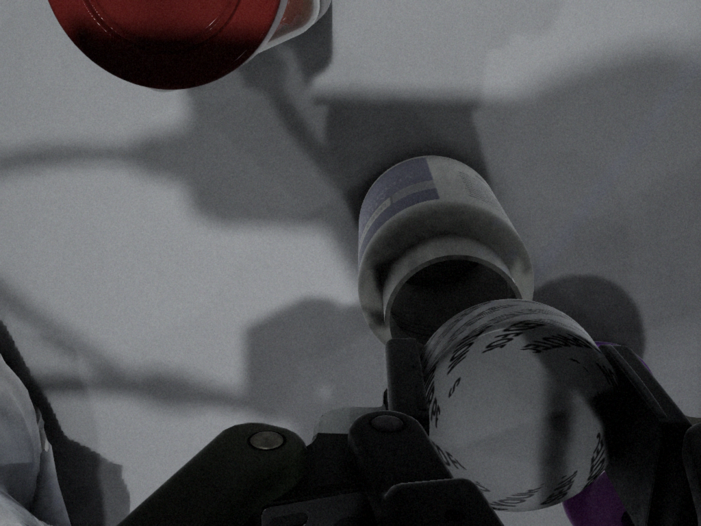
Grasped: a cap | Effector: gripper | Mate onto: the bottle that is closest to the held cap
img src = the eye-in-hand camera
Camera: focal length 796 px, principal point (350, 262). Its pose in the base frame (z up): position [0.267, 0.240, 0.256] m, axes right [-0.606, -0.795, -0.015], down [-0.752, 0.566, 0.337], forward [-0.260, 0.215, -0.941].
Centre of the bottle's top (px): (454, 321)
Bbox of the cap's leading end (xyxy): [412, 297, 600, 469]
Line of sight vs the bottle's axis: 25 degrees
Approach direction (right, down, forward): [0.01, -0.34, 0.94]
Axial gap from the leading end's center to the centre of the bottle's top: 26 mm
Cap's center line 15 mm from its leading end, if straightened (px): (519, 424)
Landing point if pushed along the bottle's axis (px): (487, 332)
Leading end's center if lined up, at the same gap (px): (468, 372)
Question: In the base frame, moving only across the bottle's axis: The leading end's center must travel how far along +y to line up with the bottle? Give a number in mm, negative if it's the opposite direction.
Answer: 4
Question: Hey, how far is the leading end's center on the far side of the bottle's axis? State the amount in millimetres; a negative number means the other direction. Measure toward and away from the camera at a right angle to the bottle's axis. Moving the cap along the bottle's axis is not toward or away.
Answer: 5
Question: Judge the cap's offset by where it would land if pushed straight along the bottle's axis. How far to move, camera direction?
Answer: 5 mm toward the camera.
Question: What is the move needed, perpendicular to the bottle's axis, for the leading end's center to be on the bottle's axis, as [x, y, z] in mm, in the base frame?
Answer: [7.2, 4.4, 0.0]
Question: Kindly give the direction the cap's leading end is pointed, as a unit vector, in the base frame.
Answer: [-0.06, 0.04, -1.00]
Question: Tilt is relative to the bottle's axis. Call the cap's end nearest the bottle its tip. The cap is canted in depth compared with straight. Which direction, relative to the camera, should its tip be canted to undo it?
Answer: Toward the camera
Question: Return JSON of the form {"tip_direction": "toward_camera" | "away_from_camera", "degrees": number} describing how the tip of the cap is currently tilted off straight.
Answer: {"tip_direction": "away_from_camera", "degrees": 4}
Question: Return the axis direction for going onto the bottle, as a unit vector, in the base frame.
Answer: [0.00, 0.00, -1.00]
